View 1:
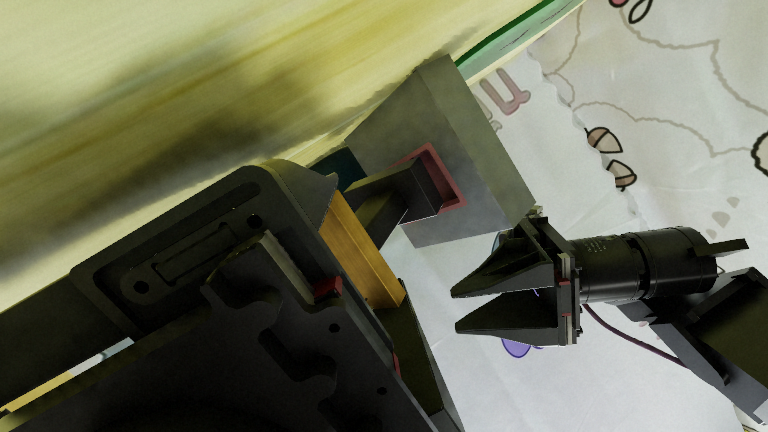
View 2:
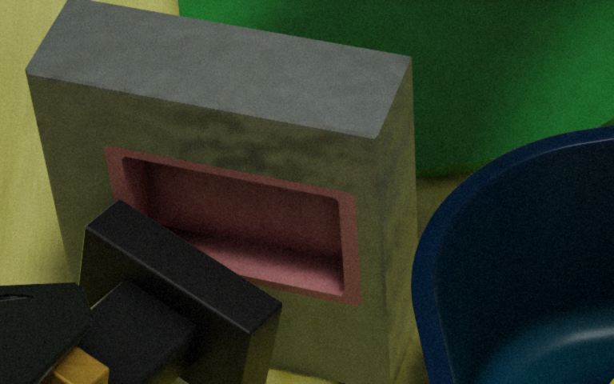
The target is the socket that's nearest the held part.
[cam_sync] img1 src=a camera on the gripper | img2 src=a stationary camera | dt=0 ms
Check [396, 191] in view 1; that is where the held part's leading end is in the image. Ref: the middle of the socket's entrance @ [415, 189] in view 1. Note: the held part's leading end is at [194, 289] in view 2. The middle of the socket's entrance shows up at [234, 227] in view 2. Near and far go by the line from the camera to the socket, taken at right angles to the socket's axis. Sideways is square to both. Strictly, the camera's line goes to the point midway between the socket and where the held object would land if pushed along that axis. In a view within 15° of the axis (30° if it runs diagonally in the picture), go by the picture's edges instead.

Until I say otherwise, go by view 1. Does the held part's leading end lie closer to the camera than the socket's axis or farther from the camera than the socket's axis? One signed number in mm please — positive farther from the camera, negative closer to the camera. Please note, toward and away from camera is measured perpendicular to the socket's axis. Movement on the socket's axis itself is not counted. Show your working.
View 1: leading end at [396, 191], socket at [415, 189]
View 2: leading end at [194, 289], socket at [234, 227]
Let g be the gap along the axis, d the offset away from view 1's camera, and s the offset downward in view 1
s ≈ -5.7 mm
In view 1 it looks 9.4 mm out along the axis: 0.78 g + 0.62 d + 0.01 s = 9.4
In view 2 it looks 17.9 mm out along the axis: 0.78 g - 0.3 d - 0.54 s = 17.9
Solving: g = 16.8 mm, d = -5.8 mm
Answer: -5.8
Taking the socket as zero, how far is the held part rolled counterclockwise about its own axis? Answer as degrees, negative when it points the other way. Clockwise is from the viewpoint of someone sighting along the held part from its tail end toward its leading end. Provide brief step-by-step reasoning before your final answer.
Across its leading end, its midline runs from [383, 169] to [408, 212]
Matched to the socket, that would run from [380, 171] to [412, 210]
So it's rolled about 10° clockwise
Answer: -10
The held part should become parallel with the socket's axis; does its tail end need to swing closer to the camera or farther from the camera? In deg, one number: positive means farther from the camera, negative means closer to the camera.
+15
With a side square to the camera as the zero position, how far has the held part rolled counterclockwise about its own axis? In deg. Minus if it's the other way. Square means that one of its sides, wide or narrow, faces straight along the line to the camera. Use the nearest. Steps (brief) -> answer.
Across its leading end, its midline runs from [383, 169] to [408, 212]
Square to the camera, that would run from [376, 175] to [417, 207]
So it's rolled about 27° clockwise
Answer: -27
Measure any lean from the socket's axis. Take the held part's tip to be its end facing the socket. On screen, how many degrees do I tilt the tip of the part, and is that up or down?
10°, down
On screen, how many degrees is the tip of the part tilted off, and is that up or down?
10°, up
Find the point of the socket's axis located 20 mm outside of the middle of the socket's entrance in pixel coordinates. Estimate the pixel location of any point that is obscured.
[394, 205]
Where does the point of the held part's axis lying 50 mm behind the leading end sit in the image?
[355, 244]
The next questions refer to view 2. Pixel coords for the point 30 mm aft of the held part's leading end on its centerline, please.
[115, 359]
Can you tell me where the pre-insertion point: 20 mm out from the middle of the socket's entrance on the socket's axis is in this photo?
[206, 286]
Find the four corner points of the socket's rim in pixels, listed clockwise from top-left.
[121, 155], [338, 198], [345, 297], [138, 253]
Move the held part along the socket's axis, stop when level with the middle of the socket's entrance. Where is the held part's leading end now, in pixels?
[217, 240]
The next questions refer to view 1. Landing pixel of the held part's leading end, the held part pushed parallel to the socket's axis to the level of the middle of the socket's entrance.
[414, 178]
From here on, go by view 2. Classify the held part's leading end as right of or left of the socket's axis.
left
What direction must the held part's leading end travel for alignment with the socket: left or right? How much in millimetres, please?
right, 2.3 mm
